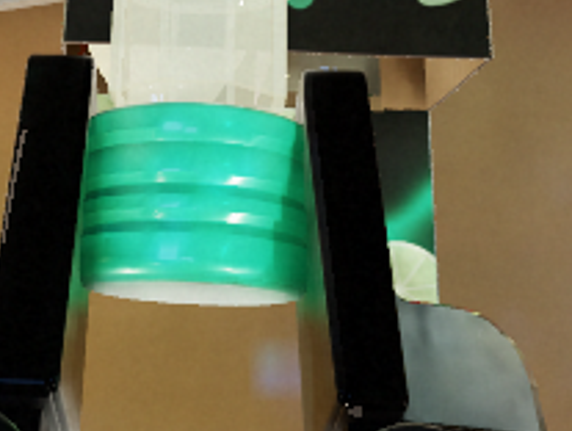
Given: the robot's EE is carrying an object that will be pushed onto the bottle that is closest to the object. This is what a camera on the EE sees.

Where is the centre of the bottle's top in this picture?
(197, 101)

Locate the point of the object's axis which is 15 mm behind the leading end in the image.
(191, 268)

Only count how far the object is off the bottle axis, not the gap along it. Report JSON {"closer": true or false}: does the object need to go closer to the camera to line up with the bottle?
{"closer": true}

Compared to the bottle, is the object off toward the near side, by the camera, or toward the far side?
Toward the far side, 3 mm.

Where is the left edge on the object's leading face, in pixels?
(81, 124)

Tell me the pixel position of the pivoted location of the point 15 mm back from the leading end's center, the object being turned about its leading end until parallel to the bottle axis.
(191, 269)

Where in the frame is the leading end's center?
(196, 129)

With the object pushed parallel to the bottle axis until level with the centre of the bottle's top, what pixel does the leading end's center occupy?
(196, 108)

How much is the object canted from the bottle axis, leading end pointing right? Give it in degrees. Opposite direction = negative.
0

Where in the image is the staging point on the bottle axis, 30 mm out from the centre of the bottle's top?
(187, 397)

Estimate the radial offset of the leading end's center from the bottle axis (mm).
3 mm

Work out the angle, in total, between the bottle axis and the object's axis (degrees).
1°
